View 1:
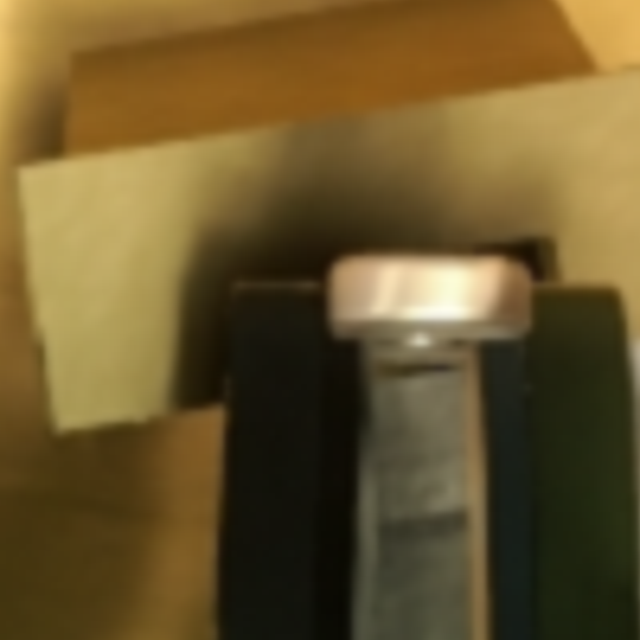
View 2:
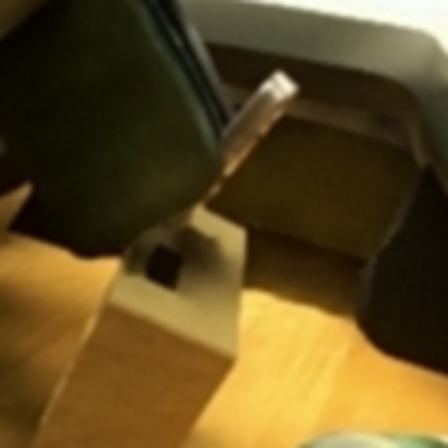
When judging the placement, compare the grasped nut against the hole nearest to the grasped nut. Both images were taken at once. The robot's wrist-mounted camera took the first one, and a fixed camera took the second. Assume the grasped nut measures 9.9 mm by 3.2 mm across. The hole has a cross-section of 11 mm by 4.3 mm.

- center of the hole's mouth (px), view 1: [469, 285]
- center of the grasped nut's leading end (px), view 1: [420, 334]
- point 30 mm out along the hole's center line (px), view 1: [502, 327]
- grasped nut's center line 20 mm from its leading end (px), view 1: [430, 296]
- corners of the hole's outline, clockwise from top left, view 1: [372, 263], [554, 234], [566, 306], [383, 335]
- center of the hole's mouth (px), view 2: [165, 266]
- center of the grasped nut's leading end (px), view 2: [165, 227]
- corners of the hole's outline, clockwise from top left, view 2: [156, 242], [185, 256], [175, 293], [142, 278]
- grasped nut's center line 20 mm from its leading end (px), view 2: [265, 107]
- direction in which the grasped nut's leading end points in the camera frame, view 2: [-0.64, 0.67, 0.37]
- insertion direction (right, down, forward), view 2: [-0.50, 0.77, 0.40]
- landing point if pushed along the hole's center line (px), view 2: [154, 248]
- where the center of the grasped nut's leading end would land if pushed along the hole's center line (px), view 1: [418, 329]
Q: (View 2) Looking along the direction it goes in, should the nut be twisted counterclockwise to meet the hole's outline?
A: Yes.
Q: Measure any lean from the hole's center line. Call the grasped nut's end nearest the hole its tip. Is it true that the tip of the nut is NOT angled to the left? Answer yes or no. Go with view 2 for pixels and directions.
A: no
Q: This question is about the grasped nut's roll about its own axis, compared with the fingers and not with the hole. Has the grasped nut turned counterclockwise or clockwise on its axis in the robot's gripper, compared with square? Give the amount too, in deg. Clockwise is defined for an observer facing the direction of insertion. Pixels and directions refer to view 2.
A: clockwise, 1°
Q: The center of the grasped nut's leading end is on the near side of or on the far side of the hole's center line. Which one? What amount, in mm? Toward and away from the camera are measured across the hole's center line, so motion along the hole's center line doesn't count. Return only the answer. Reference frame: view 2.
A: far side, 3 mm
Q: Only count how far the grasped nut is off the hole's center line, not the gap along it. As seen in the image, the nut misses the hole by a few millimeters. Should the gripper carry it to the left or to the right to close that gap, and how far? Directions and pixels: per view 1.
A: To the right, 3 mm
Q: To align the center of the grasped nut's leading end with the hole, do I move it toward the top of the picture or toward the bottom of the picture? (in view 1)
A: up
